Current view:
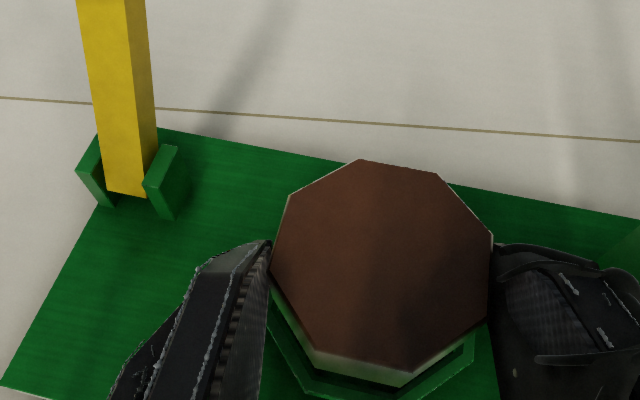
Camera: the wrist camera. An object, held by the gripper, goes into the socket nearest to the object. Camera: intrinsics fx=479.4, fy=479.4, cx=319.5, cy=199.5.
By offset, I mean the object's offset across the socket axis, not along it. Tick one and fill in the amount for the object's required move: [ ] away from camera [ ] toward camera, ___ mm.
Away from camera, 2.1 mm

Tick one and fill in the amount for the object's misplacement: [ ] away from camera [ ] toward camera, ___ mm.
Toward camera, 2.1 mm
